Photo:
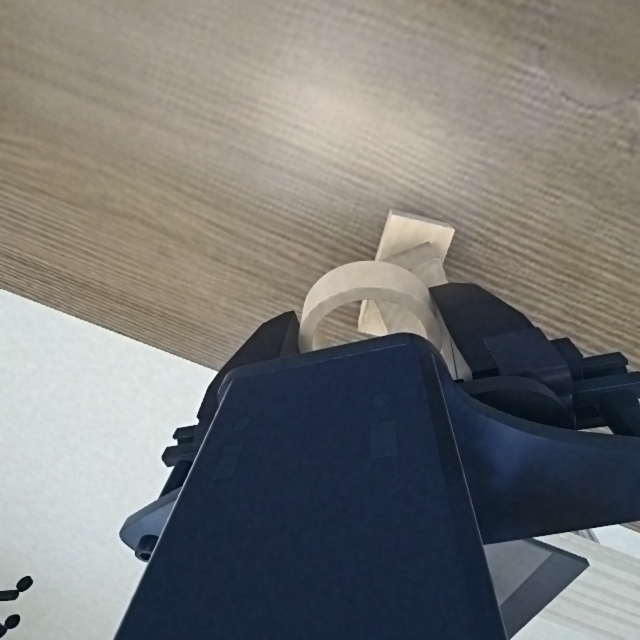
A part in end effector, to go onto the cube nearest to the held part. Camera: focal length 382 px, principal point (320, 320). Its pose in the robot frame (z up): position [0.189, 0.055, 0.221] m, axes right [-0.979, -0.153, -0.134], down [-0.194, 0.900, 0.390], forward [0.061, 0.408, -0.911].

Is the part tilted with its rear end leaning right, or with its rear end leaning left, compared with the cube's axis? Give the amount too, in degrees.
right, 1 degree
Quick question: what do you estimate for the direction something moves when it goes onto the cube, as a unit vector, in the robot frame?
[0.00, 0.00, -1.00]
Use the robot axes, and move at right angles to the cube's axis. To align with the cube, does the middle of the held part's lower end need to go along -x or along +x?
-x
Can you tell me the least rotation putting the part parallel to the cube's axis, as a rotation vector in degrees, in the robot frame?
[12, 6, 0]
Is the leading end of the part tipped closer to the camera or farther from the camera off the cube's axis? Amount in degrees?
closer, 14 degrees
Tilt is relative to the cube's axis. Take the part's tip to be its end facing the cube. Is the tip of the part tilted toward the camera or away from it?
toward
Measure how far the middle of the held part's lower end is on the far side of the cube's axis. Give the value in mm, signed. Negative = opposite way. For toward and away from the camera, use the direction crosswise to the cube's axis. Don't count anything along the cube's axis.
-9
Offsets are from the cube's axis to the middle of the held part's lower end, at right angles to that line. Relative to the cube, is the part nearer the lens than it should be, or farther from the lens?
Nearer
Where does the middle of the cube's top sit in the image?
(414, 303)
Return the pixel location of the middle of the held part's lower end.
(367, 316)
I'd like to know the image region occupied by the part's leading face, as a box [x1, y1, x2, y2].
[303, 260, 433, 363]
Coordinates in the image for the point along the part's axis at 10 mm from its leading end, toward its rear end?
(368, 336)
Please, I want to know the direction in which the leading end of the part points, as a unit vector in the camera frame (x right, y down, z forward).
[0.06, -0.59, 0.80]
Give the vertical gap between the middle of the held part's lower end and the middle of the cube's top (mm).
31 mm
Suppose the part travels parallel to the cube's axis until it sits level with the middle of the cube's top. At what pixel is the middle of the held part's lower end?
(369, 287)
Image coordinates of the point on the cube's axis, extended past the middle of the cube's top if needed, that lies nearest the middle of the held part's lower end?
(423, 336)
